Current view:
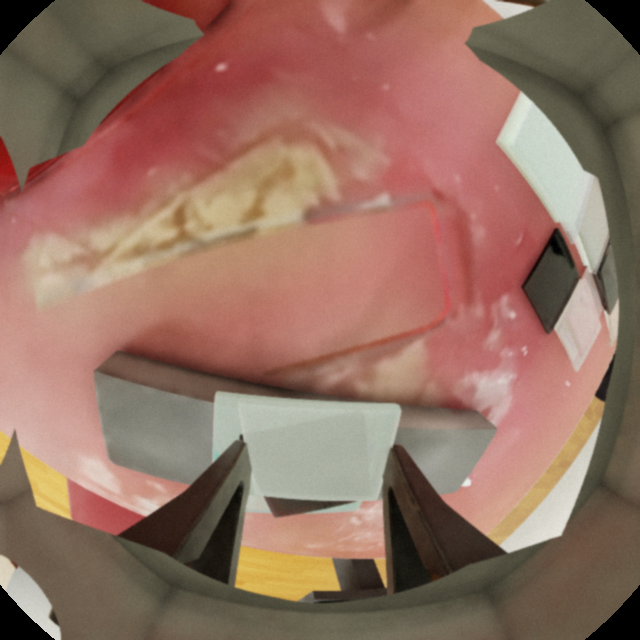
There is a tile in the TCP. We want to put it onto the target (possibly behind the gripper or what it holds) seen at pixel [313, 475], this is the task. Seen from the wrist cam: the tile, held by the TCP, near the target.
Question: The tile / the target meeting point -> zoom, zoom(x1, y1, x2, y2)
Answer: zoom(170, 280, 480, 590)
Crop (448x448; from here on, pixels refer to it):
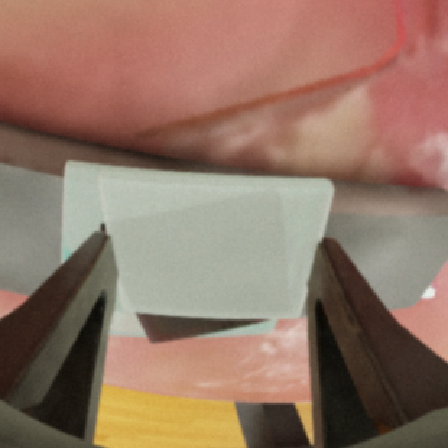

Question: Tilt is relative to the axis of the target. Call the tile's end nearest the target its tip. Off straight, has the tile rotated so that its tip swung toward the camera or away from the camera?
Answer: Toward the camera

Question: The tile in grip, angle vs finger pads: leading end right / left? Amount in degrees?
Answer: Hard to tell from this view: probably between 16.0° left and 14.0° right. A closer look or another angle would help.

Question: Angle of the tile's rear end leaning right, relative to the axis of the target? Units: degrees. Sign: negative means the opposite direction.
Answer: -13.1

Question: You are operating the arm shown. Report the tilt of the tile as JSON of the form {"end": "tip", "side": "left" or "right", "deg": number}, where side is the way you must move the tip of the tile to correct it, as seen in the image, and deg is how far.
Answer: {"end": "tip", "side": "left", "deg": 13.1}

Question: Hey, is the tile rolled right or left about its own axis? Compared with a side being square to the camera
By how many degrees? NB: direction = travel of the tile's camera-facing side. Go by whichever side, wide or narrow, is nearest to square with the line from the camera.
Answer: 0.6° left

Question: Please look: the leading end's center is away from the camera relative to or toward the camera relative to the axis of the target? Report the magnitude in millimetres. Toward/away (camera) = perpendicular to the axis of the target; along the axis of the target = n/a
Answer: 18.9 mm toward

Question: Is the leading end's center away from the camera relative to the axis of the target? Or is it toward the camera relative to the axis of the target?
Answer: Toward

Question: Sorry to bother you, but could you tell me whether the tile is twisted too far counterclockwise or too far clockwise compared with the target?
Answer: Clockwise

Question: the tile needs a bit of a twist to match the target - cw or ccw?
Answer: ccw

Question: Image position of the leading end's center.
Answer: [213, 255]

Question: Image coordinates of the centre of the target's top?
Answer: [207, 282]

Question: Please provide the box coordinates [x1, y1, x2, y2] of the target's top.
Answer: [98, 190, 291, 347]

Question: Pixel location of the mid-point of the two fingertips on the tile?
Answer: [213, 251]

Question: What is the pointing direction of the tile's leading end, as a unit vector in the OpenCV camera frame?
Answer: [0.03, -0.36, 0.93]

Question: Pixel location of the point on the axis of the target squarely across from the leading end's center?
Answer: [212, 302]
